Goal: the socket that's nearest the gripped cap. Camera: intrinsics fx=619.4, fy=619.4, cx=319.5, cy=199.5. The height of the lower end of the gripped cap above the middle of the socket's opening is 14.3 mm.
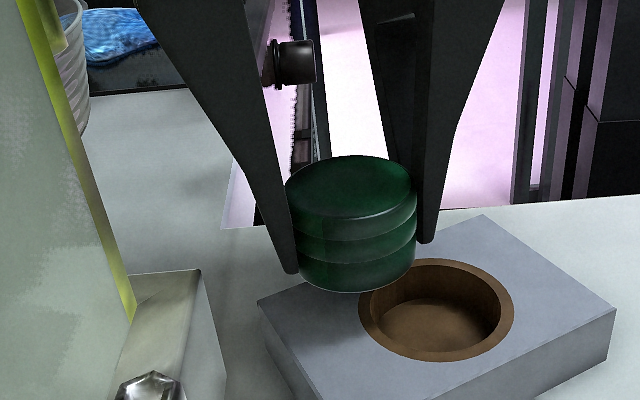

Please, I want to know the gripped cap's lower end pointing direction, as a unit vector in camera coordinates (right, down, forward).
[0.09, 0.85, 0.52]

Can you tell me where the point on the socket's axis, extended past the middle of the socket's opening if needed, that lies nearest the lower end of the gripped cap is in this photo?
[434, 264]

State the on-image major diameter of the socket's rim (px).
131 px

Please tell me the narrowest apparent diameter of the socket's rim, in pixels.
87 px

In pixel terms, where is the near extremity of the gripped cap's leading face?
[351, 294]

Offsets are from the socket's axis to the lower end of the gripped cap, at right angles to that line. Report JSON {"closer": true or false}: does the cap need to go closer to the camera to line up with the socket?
{"closer": true}

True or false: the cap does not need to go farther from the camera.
True

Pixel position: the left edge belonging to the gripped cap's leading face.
[292, 255]

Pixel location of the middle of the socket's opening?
[434, 304]

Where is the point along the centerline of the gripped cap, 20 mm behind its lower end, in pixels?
[348, 191]

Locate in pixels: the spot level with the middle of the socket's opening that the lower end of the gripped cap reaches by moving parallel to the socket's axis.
[356, 293]

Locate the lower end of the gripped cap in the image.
[353, 253]

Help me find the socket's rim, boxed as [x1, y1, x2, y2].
[370, 264, 500, 352]
